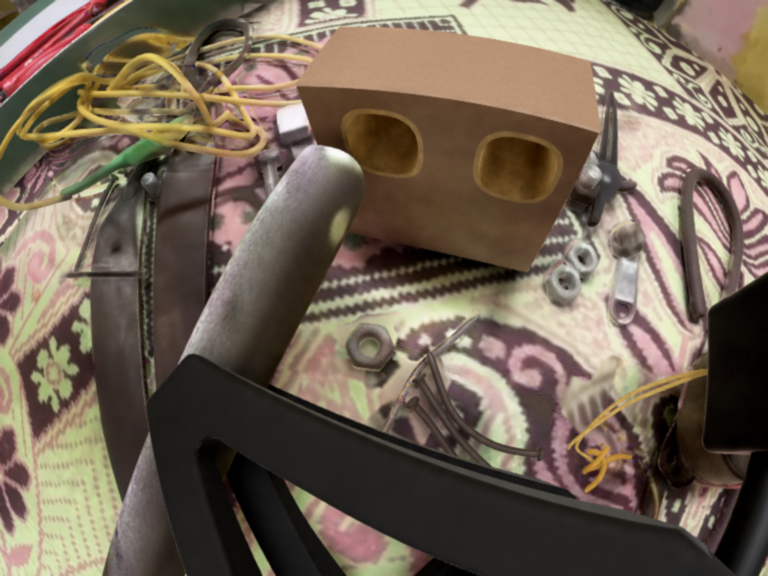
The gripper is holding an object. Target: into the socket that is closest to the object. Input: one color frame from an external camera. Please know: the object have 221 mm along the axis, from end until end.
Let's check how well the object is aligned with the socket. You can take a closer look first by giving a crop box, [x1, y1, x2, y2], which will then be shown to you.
[140, 20, 560, 440]
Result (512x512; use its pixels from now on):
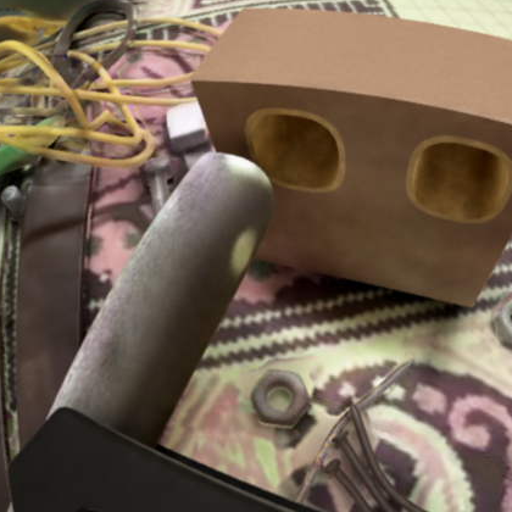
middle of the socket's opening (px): (295, 153)
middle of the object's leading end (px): (240, 183)
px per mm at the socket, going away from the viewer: 3.3
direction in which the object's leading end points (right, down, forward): [0.40, -0.87, 0.31]
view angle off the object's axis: 59.4°
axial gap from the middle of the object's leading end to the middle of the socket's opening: 9 mm
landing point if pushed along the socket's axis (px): (256, 148)
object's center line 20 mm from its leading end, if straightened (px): (200, 272)

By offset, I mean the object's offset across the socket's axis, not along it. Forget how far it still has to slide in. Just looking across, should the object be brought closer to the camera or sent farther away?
closer

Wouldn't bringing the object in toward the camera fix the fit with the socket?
Yes

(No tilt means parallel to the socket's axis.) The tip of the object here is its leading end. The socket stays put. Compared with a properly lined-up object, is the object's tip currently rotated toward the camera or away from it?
The tip is rotated 3.3° toward the camera.
